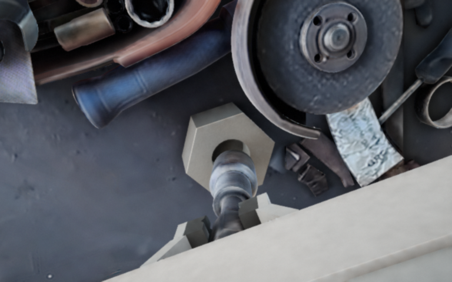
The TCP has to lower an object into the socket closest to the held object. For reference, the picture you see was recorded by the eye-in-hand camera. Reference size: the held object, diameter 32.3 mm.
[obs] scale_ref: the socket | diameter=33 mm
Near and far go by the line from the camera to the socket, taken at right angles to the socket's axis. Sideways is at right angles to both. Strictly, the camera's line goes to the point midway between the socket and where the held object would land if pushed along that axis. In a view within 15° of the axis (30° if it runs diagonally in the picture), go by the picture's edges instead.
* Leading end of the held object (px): (233, 169)
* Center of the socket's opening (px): (231, 157)
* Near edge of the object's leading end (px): (223, 151)
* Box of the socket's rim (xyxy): [211, 139, 250, 176]
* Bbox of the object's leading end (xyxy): [212, 149, 254, 189]
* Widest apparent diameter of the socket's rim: 40 px
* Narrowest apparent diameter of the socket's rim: 36 px
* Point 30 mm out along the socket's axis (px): (239, 172)
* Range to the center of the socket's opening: 28.7 cm
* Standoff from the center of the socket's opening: 25 mm
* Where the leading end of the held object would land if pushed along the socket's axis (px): (227, 158)
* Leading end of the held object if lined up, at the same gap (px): (238, 169)
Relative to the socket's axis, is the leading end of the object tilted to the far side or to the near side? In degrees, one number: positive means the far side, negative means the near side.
+11
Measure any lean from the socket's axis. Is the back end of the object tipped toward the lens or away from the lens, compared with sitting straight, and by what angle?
Toward the lens, 11°
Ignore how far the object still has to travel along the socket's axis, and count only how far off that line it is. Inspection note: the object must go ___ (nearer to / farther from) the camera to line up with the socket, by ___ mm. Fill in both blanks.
Farther from, 2 mm
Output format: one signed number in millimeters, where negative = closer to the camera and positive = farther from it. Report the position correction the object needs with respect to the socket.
2
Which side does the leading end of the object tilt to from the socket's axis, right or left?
Right
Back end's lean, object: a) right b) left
b
